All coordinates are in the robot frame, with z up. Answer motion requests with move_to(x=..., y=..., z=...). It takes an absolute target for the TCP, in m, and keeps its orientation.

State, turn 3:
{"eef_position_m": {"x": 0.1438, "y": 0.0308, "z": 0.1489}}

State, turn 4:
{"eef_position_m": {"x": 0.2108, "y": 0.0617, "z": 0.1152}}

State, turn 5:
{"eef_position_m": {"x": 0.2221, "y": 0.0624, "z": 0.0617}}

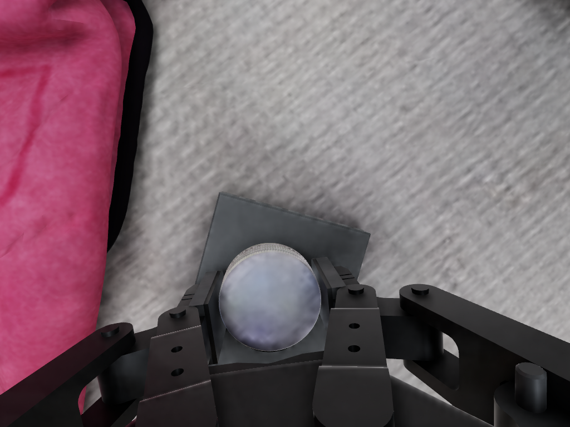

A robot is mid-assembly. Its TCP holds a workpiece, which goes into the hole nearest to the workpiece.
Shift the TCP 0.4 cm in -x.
move_to(x=0.2181, y=0.0624, z=0.0617)
